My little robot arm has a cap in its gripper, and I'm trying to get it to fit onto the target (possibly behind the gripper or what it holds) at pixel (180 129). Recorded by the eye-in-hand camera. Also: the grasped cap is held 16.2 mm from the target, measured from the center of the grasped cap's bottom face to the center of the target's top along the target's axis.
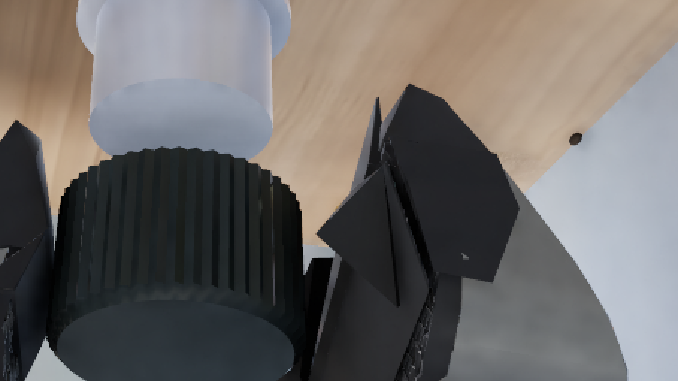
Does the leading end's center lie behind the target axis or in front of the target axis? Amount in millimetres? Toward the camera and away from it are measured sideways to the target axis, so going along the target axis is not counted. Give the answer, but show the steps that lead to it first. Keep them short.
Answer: Leading end at (179, 215), target at (180, 129)
Gap along the axis ≈ 16.2 mm
Pushed straight on, it lands at (182, 110)
Its miss has a component of 19.4 px toward the viewer
Scale that way ≈ 3.79 px/mm
Offset = 19.4 / 3.79 = 5.1 mm
Final answer: In front, 5.1 mm
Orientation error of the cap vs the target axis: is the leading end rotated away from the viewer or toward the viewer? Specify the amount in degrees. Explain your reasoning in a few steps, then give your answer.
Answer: Leading end at (179, 215)
10 mm back along its center line: (177, 284)
If it were straight, that would be at (178, 287)
The difference has a component of 2.5 px toward the viewer
At about 3.21 px/mm, that's 2.5 / 3.21 = 0.8 mm
Its back end leans asin(0.8 / 10) = 5° that way, so its leading end points away from the viewer
Final answer: Away, 5°
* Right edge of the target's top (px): (273, 132)
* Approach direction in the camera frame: [0.04, -0.86, 0.51]
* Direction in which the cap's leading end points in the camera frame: [0.04, -0.81, 0.58]
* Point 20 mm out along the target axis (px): (176, 259)
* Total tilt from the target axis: 5°
